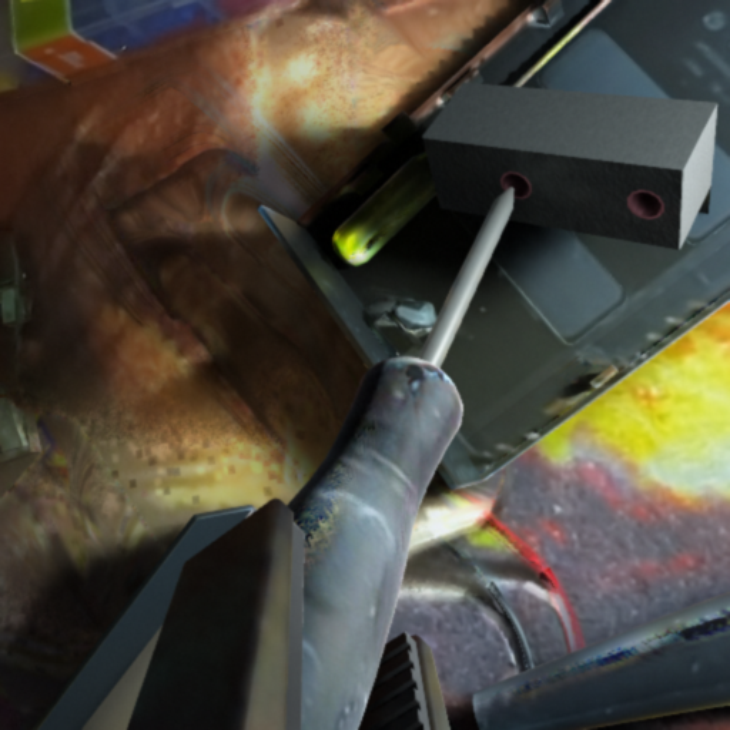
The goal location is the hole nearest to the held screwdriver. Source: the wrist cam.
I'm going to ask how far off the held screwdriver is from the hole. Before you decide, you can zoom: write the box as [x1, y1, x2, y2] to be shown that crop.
[410, 130, 570, 290]
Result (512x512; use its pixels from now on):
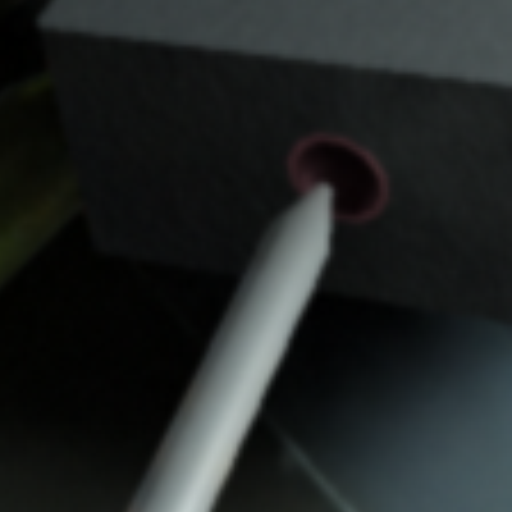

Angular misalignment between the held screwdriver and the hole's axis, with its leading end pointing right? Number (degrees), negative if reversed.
-4

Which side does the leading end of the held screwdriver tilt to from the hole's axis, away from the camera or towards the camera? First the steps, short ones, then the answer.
If it were straight, the held screwdriver would be seen about 47° from end-on
It's seen about 36° from end-on
Its tail end leans 47 - 36 = 11° towards the camera, so its leading end points away from the camera
Final answer: away
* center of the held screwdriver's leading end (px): (322, 190)
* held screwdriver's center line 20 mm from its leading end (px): (256, 324)
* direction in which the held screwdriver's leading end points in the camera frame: [0.39, -0.68, 0.62]
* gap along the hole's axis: 3.7 mm
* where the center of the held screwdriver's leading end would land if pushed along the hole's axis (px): (340, 163)
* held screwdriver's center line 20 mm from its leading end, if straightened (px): (221, 345)
